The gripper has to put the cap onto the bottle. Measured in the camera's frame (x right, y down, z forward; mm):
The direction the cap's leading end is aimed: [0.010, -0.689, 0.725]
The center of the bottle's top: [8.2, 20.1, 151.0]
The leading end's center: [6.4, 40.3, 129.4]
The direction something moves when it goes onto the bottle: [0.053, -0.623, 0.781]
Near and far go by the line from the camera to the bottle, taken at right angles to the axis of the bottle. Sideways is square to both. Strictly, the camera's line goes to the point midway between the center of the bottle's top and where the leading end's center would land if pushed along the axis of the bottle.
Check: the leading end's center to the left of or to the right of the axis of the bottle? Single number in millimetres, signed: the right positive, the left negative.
-0.2
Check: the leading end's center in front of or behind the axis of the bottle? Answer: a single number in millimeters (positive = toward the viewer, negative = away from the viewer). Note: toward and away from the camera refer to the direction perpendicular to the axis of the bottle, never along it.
-2.3
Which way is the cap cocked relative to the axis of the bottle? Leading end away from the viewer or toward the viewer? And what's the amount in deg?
Toward, 5°
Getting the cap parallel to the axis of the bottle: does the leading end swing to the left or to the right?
Right
